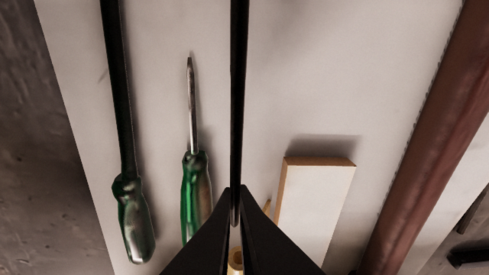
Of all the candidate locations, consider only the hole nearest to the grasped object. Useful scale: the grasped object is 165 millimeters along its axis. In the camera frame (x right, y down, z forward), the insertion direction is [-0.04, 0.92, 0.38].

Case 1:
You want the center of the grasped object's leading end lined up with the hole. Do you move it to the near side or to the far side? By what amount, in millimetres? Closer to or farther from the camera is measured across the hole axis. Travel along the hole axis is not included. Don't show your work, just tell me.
Near side, 7 mm
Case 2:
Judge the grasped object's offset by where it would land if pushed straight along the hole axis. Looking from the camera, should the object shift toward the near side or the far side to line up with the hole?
Near side
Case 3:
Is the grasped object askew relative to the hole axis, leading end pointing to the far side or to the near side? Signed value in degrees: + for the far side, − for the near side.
6
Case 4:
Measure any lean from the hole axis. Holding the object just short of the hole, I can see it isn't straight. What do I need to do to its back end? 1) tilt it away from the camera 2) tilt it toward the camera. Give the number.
1
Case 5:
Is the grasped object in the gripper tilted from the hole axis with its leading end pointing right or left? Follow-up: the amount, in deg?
0 degrees
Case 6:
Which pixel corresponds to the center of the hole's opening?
[239, 257]
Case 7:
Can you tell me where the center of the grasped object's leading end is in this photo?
[234, 226]
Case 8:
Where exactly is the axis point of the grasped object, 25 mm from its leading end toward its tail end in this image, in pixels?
[235, 201]
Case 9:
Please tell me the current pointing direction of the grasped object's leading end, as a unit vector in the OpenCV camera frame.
[-0.04, 0.87, 0.48]
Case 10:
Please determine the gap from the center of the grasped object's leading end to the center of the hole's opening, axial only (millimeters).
22 mm
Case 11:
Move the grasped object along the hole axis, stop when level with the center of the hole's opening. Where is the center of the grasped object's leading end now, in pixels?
[234, 248]
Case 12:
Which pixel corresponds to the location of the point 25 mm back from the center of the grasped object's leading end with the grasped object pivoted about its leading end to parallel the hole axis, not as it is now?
[234, 198]
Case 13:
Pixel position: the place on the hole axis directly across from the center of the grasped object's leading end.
[240, 235]
